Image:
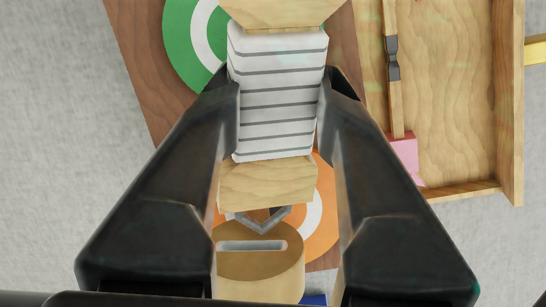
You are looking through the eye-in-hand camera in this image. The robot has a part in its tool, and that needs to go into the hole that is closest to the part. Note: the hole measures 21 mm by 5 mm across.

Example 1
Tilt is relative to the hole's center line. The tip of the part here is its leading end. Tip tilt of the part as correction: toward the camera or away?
As correction, the tip should be tilted 13° toward the camera.
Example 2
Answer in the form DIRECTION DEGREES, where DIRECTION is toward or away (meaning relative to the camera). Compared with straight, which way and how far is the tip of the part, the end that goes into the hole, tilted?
away 13
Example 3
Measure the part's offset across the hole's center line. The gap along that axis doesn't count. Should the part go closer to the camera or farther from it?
Closer
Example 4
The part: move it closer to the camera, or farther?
Closer
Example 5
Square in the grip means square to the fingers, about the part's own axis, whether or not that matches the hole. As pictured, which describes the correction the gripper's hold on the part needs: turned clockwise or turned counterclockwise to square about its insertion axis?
It needs to be turned clockwise.
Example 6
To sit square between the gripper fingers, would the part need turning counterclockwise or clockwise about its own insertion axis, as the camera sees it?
Clockwise
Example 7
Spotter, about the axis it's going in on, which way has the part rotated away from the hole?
Counterclockwise
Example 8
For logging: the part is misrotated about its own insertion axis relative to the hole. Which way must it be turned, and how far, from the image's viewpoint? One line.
clockwise 16 degrees
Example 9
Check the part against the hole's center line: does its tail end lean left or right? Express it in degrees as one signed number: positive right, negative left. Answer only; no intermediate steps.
5
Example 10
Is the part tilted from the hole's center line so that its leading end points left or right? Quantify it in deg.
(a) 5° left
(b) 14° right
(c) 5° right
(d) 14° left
a
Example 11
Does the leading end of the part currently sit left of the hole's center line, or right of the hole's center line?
right
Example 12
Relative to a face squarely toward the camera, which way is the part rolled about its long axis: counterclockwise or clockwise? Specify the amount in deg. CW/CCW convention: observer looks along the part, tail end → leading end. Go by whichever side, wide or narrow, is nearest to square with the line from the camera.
counterclockwise, 17°
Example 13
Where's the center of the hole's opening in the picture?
(251, 245)
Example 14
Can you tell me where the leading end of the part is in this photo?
(261, 232)
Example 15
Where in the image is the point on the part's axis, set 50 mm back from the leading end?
(271, 109)
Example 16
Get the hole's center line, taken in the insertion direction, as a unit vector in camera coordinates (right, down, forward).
[0.04, 0.89, 0.45]
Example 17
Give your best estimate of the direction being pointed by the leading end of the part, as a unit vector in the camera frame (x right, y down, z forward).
[-0.07, 0.77, 0.63]
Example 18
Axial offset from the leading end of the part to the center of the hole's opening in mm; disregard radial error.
2.3 mm
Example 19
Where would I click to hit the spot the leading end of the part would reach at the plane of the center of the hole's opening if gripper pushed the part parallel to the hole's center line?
(262, 238)
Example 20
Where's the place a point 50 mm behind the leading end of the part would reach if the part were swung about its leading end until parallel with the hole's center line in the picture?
(253, 91)
